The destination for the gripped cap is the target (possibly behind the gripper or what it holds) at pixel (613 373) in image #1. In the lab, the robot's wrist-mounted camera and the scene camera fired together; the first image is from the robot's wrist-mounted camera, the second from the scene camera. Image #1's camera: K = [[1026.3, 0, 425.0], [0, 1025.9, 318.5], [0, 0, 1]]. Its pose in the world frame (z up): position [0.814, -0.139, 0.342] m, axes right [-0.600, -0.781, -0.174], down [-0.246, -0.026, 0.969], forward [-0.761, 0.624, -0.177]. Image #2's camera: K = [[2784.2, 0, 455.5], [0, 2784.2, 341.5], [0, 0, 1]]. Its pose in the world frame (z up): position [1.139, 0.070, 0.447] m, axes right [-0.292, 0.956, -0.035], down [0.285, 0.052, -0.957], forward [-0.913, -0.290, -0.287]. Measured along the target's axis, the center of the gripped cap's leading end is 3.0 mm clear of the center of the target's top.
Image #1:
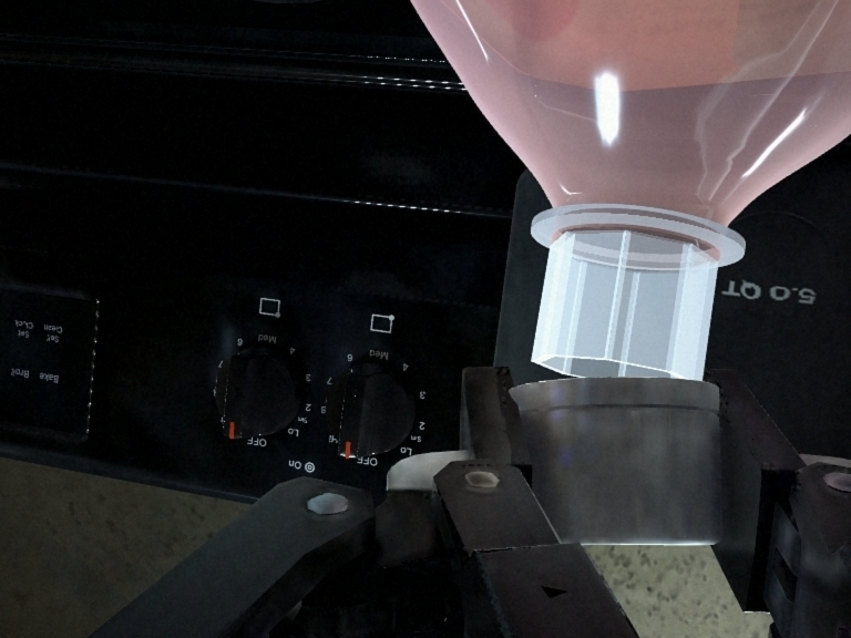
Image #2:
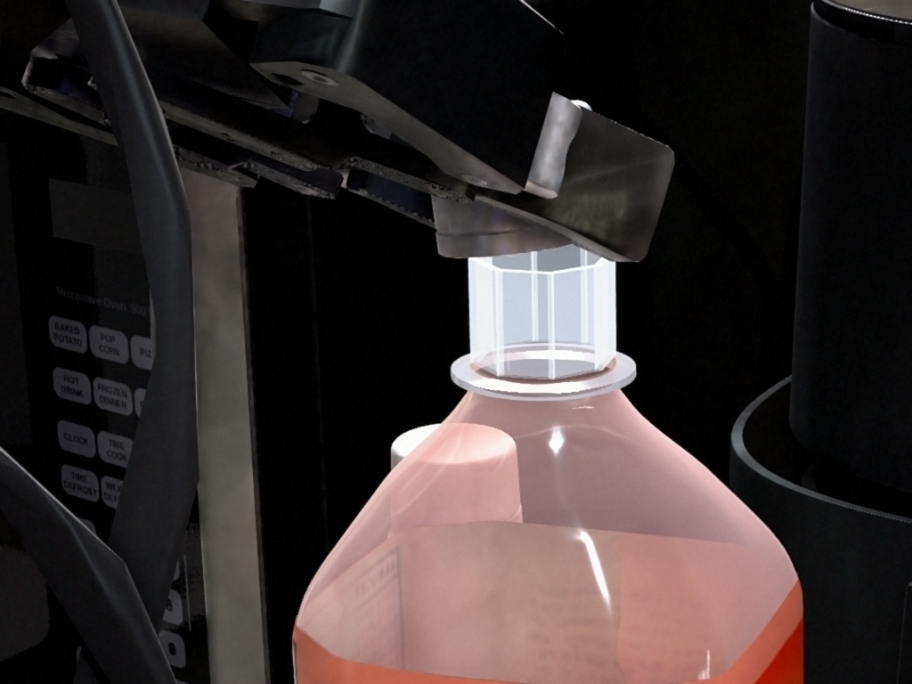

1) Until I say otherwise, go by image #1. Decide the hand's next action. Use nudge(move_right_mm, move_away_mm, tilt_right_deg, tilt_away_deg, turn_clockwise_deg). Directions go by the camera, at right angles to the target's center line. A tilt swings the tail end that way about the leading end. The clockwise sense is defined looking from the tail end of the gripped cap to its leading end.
nudge(0.1, 4.1, -10, 1, 0)
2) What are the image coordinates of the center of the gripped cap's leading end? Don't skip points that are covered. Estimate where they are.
(610, 388)
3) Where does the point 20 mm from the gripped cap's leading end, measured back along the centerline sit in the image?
(616, 521)
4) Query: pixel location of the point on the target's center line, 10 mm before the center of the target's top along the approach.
(604, 436)
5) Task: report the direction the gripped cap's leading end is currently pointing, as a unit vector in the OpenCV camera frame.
[0.00, -0.98, 0.22]
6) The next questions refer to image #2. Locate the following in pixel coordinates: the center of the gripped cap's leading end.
(527, 242)
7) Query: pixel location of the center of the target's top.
(542, 254)
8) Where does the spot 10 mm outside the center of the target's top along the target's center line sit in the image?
(541, 200)
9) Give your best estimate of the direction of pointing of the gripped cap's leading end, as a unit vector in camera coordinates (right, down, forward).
[0.17, 0.97, 0.16]
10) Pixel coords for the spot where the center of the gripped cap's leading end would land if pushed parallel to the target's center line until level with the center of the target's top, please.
(527, 258)
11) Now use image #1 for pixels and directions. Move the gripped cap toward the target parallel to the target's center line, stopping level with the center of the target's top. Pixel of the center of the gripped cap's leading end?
(613, 369)
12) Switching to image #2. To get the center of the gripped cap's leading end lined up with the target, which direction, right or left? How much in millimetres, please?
right, 2.8 mm
